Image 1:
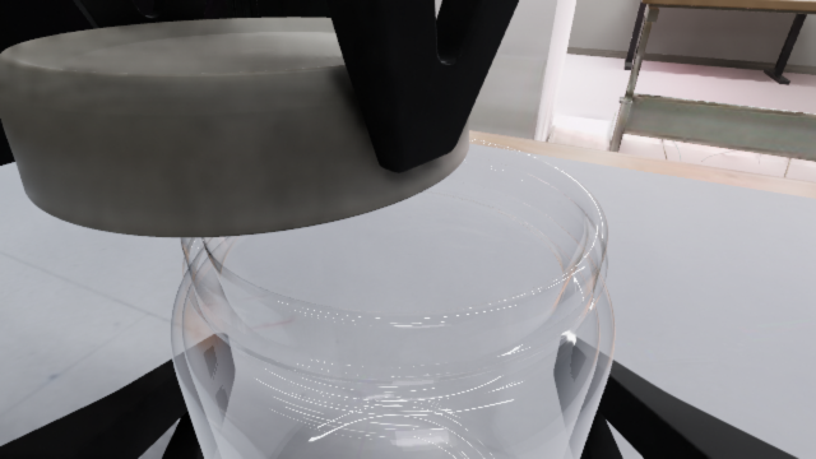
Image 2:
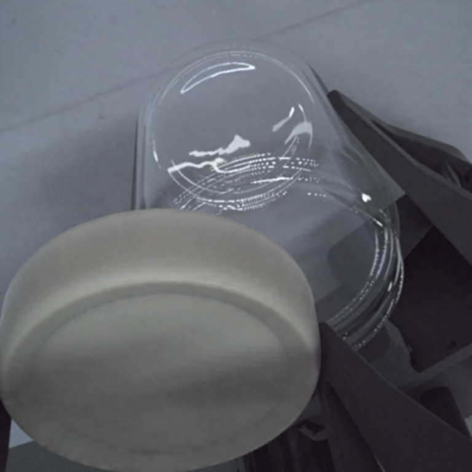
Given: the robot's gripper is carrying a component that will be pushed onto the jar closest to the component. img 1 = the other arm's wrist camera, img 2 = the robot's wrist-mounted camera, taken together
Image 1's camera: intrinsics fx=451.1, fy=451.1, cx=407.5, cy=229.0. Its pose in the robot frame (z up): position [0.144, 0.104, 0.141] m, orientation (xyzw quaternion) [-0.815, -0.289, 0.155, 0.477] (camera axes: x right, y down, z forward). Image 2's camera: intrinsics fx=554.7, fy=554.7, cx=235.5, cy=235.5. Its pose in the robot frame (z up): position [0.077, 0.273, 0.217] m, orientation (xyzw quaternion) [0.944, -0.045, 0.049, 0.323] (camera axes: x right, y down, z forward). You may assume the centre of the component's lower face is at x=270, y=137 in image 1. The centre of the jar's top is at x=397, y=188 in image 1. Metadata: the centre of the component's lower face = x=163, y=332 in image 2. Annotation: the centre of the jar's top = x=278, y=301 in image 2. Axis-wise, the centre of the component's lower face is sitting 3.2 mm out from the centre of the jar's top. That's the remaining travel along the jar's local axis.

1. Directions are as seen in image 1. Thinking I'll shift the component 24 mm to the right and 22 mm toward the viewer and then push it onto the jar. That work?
Yes. It's already straight, so go ahead.
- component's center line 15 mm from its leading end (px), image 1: x=258, y=62
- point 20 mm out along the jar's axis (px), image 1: x=398, y=75
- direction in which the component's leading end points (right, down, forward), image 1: [0.00, 0.87, 0.50]
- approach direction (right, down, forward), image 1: [-0.02, 0.87, 0.50]
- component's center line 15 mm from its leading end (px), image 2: x=164, y=376
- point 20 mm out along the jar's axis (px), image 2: x=292, y=356
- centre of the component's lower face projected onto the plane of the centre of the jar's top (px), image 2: x=163, y=323
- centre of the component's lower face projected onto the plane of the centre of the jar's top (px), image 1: x=272, y=151

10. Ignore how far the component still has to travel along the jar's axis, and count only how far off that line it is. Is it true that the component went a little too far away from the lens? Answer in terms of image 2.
Yes

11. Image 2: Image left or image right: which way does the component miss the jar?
Image left

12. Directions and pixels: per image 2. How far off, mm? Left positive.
33 mm
